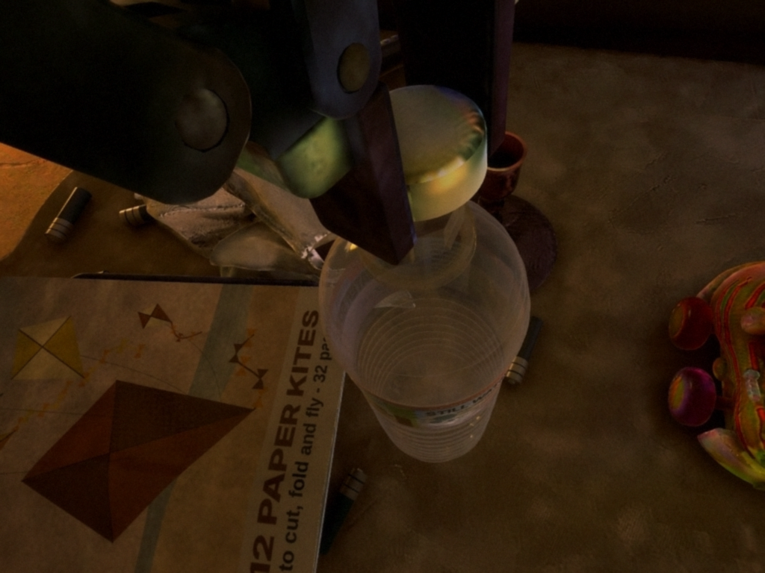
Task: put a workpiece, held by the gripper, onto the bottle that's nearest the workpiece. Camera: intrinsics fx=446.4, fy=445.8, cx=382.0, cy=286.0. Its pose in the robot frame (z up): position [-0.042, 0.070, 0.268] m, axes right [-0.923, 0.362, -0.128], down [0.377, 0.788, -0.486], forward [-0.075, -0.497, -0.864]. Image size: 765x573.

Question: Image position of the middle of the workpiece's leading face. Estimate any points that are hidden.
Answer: [416, 169]
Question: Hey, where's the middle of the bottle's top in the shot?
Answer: [411, 202]
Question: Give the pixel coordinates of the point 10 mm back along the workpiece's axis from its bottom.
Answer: [410, 131]
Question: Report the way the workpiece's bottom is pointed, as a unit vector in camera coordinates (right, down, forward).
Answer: [0.18, 0.52, 0.83]
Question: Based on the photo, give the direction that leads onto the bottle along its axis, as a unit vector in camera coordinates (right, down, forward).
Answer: [0.13, 0.49, 0.86]
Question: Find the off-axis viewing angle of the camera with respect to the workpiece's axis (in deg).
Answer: 47
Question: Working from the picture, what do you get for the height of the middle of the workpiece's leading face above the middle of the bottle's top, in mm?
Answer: 7.7
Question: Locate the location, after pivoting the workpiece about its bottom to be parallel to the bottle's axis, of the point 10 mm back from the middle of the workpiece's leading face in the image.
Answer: [413, 132]
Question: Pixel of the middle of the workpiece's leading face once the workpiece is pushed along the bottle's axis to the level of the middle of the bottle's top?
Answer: [418, 193]
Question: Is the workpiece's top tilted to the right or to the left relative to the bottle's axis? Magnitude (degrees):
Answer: 3° left
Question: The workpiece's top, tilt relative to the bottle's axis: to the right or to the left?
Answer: Left
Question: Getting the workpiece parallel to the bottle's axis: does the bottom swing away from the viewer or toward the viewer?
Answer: Away
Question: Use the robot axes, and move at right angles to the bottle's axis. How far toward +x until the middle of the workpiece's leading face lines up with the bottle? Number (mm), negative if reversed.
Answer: 2.7
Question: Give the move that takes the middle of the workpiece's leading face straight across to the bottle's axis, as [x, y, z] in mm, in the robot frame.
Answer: [2.7, 1.7, 0.0]
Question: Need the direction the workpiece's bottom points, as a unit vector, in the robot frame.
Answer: [-0.04, 0.06, -1.00]
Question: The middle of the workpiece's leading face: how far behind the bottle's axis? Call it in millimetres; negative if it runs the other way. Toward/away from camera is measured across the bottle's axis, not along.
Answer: 2.4
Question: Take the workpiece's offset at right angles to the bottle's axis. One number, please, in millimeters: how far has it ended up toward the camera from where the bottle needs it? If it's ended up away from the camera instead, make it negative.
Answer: -2.4 mm
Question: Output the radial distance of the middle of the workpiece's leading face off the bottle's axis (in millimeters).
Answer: 3.1
